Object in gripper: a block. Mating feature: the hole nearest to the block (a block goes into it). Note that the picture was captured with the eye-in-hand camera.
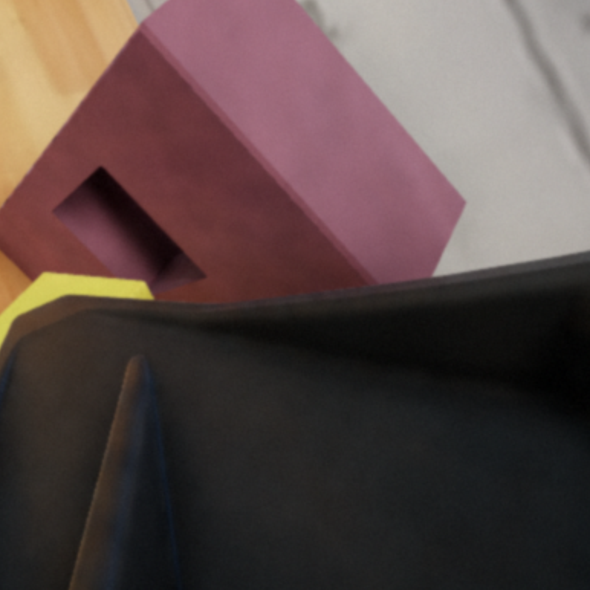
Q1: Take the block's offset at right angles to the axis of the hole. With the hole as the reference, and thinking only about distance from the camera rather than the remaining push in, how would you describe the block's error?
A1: Closer to the camera than the target
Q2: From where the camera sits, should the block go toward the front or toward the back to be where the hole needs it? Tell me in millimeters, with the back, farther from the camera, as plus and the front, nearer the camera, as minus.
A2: +7.6 mm
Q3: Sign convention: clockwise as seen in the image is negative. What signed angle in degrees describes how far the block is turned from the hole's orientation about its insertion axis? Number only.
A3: -24
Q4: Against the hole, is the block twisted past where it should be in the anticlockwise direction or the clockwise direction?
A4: clockwise
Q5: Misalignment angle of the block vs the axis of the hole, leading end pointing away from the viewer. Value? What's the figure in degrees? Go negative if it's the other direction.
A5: 6
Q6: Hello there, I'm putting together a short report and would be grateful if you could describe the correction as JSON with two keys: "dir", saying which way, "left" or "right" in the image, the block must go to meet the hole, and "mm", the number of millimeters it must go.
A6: {"dir": "left", "mm": 12.3}
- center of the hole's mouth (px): (122, 241)
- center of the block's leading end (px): (121, 330)
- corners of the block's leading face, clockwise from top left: (43, 270), (145, 279), (206, 394), (103, 367)
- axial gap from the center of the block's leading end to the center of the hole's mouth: 19.9 mm
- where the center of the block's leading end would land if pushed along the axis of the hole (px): (174, 263)
